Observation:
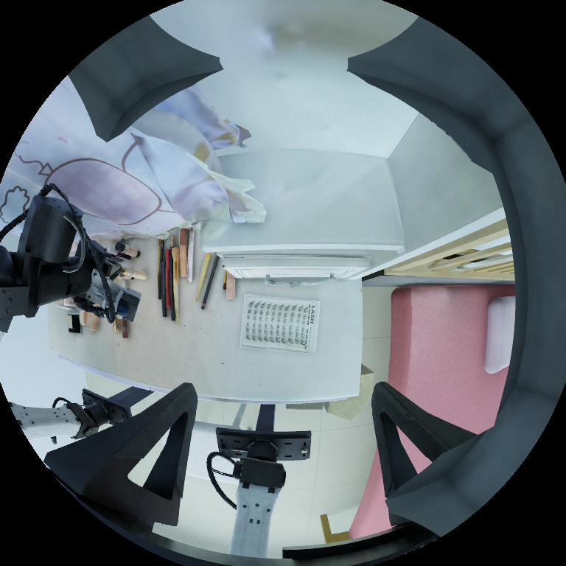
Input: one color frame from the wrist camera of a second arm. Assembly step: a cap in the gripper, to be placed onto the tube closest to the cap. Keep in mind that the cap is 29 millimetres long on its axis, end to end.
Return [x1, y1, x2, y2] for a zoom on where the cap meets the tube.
[70, 220, 170, 320]
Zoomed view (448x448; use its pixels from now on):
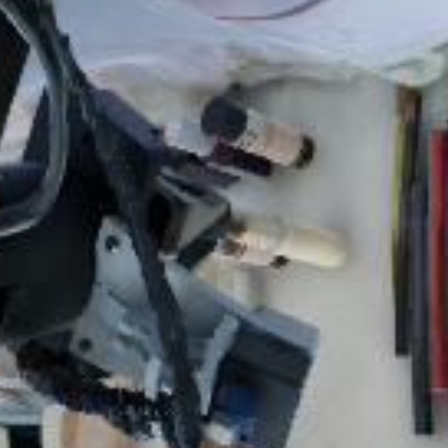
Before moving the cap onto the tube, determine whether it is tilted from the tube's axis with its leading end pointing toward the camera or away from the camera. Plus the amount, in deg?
Unclear from this view: probably between 34° toward and 5° toward. A closer look or another angle would help.
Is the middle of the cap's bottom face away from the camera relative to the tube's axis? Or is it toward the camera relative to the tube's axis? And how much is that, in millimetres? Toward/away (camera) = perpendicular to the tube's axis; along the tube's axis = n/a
Can't tell exactly from this view: somewhere between 0.0 mm and 10.0 mm away. A closer look or another angle would help.
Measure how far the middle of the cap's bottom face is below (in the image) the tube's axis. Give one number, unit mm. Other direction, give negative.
-0.9
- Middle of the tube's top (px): [237, 225]
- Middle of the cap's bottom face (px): [222, 219]
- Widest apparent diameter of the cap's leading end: 43 px
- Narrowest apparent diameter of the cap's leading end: 21 px
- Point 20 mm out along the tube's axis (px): [208, 217]
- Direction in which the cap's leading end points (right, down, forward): [0.19, 0.07, 0.98]
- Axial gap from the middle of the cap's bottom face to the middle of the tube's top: 4.6 mm
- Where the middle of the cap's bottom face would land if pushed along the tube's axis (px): [229, 221]
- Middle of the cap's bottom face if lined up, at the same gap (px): [230, 223]
